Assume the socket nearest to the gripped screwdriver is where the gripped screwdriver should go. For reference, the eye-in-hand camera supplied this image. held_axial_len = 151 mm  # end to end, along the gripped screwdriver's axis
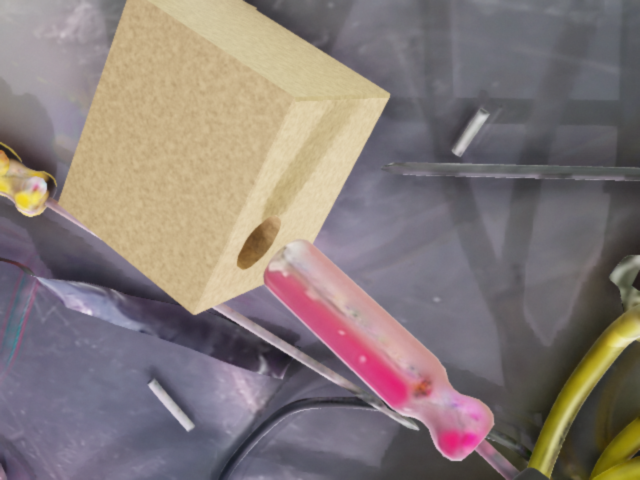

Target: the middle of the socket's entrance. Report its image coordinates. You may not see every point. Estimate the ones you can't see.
[259, 242]
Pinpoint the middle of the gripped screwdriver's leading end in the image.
[278, 255]
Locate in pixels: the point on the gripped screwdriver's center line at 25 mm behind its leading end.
[347, 320]
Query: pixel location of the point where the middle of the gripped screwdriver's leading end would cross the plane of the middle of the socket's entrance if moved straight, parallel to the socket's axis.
[254, 237]
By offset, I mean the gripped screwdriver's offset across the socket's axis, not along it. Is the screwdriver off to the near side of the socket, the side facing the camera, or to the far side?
near
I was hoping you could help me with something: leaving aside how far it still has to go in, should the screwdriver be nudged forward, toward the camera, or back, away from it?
back
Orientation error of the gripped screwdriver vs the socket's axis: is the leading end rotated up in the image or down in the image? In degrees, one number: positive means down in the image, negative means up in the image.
-5.9
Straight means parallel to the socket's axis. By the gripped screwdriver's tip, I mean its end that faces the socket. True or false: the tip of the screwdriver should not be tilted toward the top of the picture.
True
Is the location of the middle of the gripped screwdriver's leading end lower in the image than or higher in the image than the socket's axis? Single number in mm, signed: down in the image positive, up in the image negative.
-0.3
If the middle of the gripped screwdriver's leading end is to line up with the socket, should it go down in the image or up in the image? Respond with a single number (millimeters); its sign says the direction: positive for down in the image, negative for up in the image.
0.3
